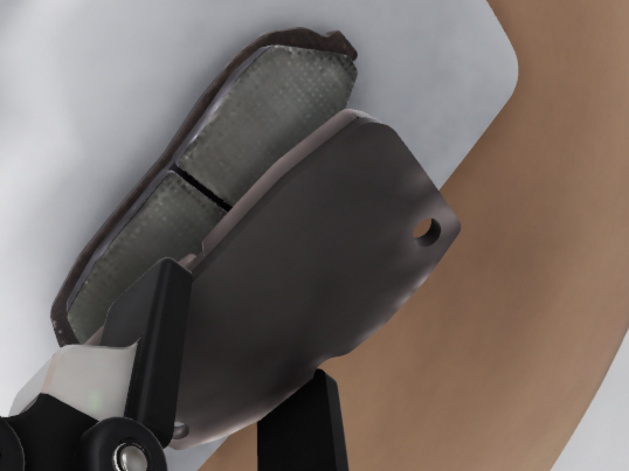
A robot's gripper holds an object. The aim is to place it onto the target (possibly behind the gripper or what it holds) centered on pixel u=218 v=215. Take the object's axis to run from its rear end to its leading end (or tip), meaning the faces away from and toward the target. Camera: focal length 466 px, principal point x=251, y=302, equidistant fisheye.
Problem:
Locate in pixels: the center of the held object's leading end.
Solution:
x=234, y=270

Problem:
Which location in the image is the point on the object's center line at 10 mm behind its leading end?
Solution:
x=240, y=294

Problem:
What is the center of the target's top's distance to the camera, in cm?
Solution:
11.2 cm

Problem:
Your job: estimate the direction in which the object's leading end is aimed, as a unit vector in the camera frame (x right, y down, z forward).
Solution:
[-0.15, -0.55, 0.82]

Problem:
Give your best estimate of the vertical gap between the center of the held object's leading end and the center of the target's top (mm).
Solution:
12

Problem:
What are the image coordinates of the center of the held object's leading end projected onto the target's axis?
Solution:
x=233, y=228

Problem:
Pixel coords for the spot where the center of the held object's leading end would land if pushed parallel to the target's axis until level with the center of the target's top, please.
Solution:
x=220, y=253

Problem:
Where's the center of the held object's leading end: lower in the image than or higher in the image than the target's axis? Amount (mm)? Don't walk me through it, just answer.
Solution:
10 mm lower

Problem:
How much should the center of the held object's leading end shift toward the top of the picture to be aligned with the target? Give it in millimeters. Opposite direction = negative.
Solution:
10

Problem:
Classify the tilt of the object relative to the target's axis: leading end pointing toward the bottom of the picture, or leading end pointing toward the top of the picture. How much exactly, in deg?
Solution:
8° up

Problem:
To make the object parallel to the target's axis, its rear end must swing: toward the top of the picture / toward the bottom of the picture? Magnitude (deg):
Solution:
8° up
